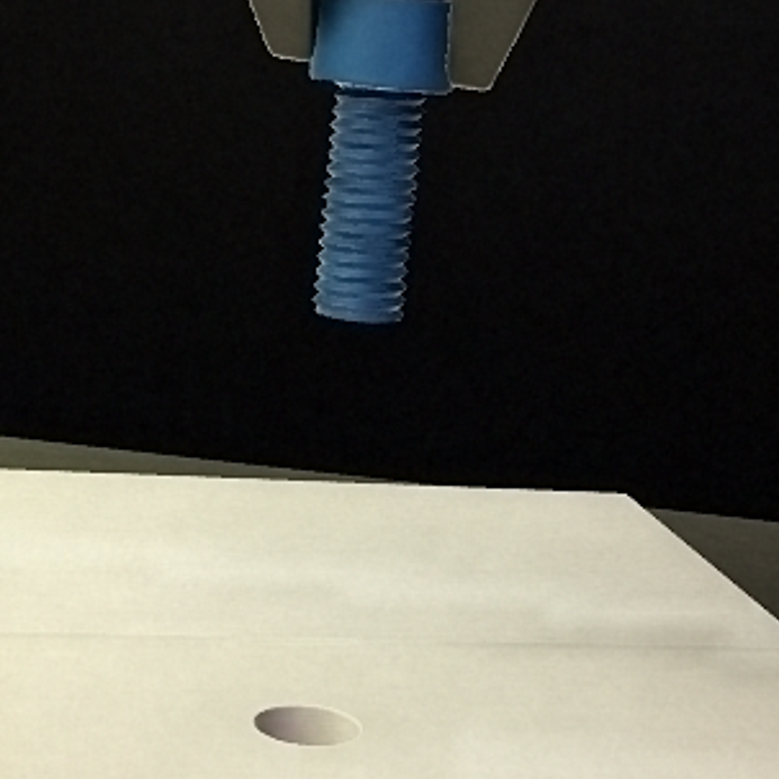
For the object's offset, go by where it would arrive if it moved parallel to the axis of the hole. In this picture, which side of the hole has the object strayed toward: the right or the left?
It has strayed toward the right.

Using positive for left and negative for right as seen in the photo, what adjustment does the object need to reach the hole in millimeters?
+0.8 mm

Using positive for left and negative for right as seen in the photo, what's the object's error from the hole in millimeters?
-0.8 mm

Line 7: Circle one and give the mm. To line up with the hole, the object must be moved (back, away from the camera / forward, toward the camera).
Forward, toward the camera, 7.9 mm
